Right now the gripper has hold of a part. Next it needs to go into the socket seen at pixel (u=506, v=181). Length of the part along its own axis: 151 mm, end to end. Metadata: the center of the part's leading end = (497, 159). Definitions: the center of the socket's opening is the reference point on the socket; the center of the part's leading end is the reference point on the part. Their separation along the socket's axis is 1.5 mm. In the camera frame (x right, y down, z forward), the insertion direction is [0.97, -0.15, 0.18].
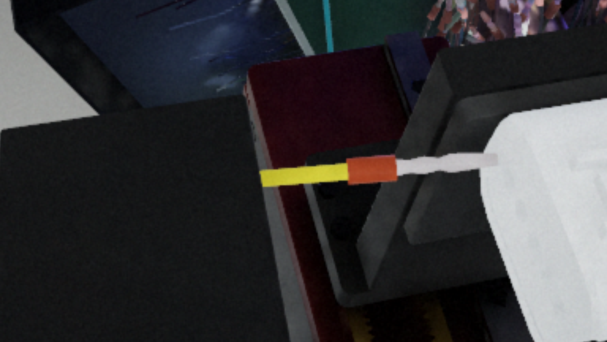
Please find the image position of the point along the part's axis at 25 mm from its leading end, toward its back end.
(285, 176)
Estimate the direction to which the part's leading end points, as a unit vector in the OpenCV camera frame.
[1.00, -0.08, -0.03]
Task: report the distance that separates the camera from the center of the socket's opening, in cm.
13.1 cm
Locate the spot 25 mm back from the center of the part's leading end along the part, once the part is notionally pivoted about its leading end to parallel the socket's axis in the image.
(292, 194)
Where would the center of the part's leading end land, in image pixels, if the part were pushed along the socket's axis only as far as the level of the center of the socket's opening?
(508, 157)
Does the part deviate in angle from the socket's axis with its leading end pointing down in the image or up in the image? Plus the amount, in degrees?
Down, 5 deg
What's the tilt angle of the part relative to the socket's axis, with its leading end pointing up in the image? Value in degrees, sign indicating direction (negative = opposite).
-5
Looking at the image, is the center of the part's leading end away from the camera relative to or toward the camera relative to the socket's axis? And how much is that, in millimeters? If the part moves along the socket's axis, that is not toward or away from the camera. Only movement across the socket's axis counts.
Toward, 1.8 mm
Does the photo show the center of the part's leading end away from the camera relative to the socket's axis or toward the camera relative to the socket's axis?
Toward
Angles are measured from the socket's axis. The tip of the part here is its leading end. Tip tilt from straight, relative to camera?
12° toward the camera.
